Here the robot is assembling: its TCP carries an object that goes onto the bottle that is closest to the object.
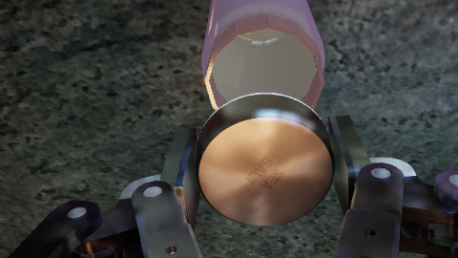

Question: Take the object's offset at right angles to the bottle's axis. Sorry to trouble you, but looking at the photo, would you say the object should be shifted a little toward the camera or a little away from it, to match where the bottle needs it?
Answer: toward

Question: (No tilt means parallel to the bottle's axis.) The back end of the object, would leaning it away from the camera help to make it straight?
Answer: No

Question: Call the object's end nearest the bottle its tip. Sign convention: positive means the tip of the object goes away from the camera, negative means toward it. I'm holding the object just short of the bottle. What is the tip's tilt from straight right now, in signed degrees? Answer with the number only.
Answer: -1.8

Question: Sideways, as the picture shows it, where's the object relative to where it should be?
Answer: Too far left
